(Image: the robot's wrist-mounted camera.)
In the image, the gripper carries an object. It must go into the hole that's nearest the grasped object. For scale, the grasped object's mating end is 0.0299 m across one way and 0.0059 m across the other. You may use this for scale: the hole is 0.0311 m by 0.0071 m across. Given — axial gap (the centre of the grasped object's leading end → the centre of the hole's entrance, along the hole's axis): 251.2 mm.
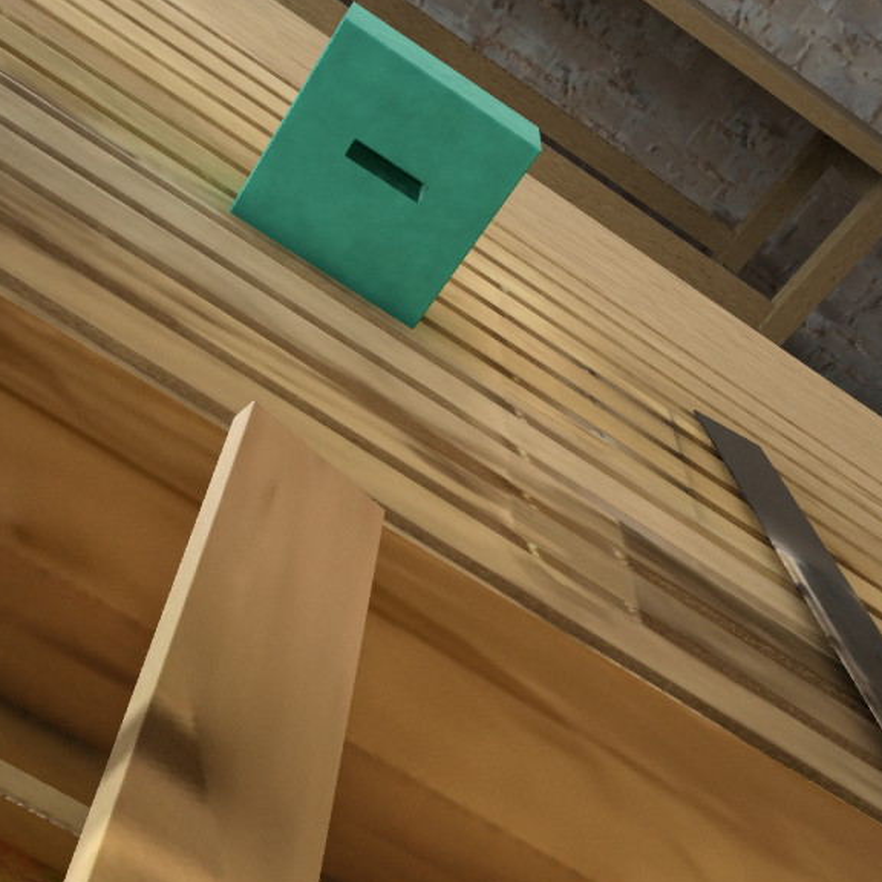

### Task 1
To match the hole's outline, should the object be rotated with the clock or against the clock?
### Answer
against
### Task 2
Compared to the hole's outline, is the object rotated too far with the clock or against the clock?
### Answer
with
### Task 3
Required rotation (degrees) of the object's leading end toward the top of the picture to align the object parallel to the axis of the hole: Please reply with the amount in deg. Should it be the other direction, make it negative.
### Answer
-9
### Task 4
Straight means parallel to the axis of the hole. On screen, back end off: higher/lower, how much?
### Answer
Lower, 9°
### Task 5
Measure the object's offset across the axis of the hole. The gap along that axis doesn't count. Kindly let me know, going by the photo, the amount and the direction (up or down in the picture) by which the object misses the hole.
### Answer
Up, 18.5 mm
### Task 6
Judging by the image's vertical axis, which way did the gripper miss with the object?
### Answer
Up
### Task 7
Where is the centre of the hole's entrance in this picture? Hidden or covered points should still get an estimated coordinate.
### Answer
(387, 171)
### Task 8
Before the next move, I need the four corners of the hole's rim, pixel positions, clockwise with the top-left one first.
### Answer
(355, 138), (429, 187), (418, 203), (344, 155)
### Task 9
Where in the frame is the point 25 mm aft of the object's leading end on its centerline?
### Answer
(284, 563)
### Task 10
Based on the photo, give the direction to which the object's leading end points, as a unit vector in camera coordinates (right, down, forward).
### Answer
[0.15, -0.62, 0.77]
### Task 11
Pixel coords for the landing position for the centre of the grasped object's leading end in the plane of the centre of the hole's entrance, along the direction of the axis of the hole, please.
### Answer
(403, 118)
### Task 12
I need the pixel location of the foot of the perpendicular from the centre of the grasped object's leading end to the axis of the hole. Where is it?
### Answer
(282, 555)
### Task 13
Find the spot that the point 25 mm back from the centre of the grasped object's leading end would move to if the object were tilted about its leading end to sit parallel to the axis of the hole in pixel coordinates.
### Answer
(289, 542)
